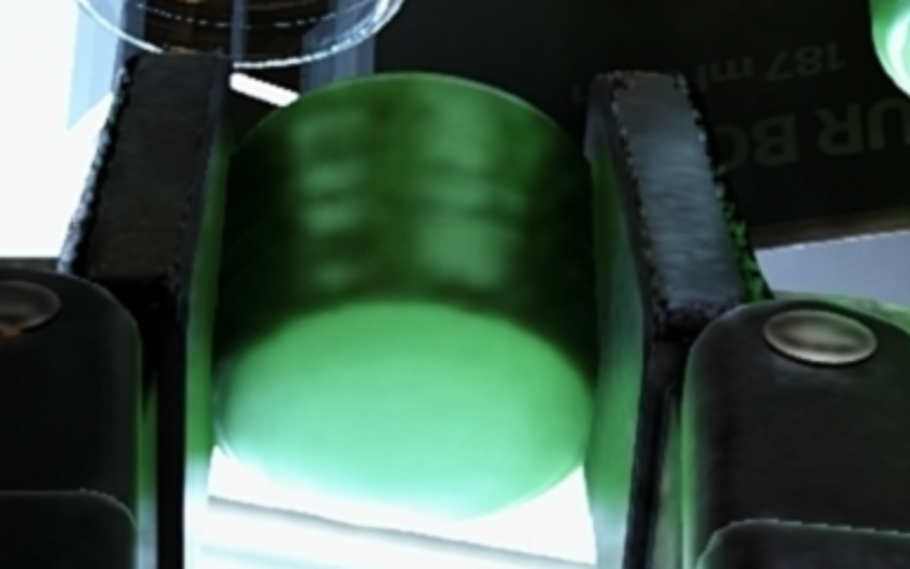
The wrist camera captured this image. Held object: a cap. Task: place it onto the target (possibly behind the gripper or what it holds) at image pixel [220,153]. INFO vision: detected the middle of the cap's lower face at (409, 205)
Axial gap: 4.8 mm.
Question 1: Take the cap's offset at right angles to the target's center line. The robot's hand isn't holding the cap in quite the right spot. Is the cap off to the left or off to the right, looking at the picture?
It's off to the right.

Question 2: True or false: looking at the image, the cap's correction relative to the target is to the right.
False

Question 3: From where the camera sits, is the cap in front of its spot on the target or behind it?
in front

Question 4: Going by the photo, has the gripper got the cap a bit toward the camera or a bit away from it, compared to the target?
A bit toward the camera, 2.8 mm.

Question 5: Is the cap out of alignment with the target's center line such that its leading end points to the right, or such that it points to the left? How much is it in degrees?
Right, 1 degree

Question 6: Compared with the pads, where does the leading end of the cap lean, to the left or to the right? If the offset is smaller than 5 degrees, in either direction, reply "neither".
neither

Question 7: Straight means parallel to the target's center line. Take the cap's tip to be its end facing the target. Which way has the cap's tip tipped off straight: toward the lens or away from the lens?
Away from the lens, by 15°.
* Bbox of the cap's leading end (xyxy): [214, 64, 603, 328]
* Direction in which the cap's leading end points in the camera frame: [0.01, -0.75, 0.66]
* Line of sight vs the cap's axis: 47 degrees
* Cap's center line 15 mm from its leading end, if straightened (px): (405, 417)
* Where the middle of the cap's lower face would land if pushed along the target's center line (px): (410, 141)
